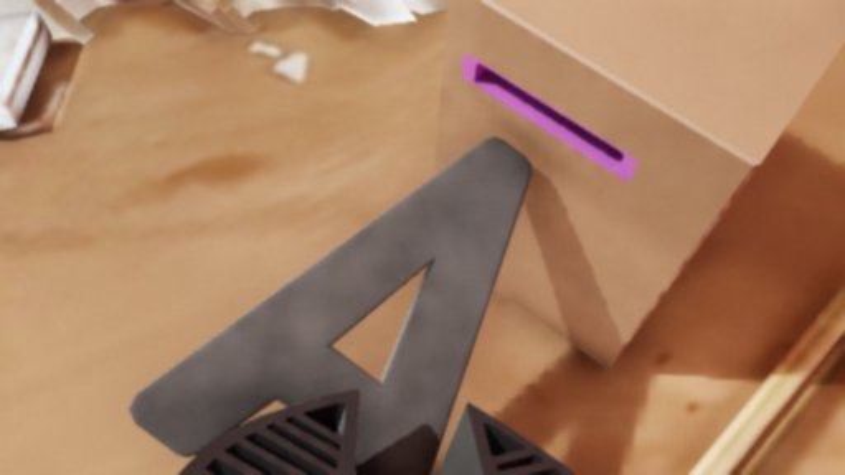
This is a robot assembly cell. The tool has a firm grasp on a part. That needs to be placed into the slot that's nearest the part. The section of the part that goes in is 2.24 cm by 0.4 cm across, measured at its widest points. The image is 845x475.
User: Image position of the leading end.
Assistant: (511, 151)

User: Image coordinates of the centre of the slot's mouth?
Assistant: (546, 116)

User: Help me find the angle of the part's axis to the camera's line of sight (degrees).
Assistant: 64°

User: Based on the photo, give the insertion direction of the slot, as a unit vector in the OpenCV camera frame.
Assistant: [0.61, -0.71, 0.37]

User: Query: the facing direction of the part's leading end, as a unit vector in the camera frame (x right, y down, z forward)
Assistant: [0.57, -0.76, 0.31]

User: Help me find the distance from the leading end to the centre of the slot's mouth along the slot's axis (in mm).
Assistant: 2.2 mm

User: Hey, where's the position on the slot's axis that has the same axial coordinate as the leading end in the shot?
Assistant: (536, 128)

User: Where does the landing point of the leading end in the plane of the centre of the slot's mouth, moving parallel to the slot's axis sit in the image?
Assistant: (520, 141)

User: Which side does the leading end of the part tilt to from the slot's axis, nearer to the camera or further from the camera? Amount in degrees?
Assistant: nearer, 3°

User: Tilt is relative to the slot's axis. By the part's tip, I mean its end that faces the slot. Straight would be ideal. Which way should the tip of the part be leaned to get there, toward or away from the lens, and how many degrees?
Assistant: Away from the lens, 3°

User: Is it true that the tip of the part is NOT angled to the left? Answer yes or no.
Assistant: no

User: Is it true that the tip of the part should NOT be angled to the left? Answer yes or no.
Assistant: yes

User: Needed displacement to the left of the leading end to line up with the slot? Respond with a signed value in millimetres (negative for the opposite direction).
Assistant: -0.5

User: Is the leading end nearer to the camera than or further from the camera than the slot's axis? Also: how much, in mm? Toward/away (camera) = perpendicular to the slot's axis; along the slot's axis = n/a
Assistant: further, 9.1 mm

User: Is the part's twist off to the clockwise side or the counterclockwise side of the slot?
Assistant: clockwise

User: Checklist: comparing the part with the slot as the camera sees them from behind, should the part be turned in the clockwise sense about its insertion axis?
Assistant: No
